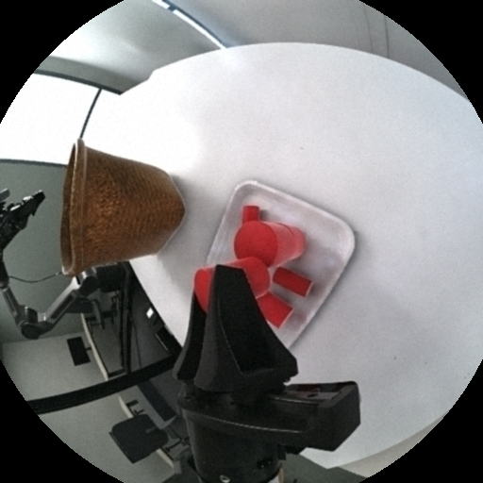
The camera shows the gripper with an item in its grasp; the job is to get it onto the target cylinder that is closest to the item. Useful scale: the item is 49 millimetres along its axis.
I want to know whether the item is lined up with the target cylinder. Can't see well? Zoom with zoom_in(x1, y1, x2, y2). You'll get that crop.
zoom_in(190, 200, 360, 370)
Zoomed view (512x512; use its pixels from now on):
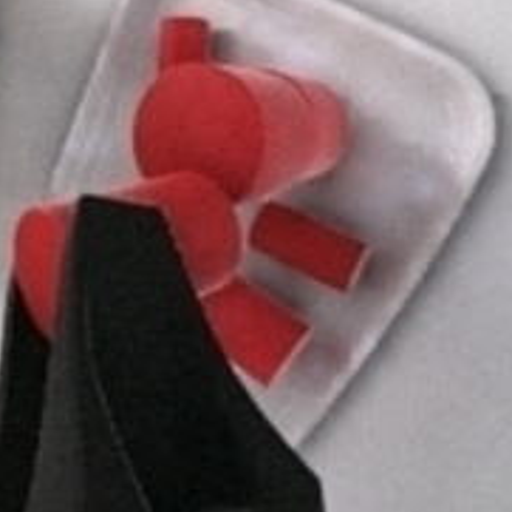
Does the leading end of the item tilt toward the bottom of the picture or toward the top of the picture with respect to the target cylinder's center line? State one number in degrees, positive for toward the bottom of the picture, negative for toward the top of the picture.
-3
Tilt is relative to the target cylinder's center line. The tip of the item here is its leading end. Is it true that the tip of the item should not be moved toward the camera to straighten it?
Yes
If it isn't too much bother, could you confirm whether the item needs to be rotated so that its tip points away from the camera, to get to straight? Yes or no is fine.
Yes
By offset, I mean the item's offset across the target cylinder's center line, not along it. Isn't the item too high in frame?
No
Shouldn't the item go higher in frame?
Yes
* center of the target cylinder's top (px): (193, 138)
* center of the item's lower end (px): (195, 231)
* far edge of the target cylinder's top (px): (132, 154)
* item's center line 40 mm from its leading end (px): (80, 271)
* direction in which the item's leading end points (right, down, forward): [0.74, -0.12, 0.67]
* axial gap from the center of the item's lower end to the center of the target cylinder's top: 5 mm
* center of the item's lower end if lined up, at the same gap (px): (183, 139)
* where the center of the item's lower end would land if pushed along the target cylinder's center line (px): (204, 228)
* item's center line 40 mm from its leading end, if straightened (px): (107, 261)
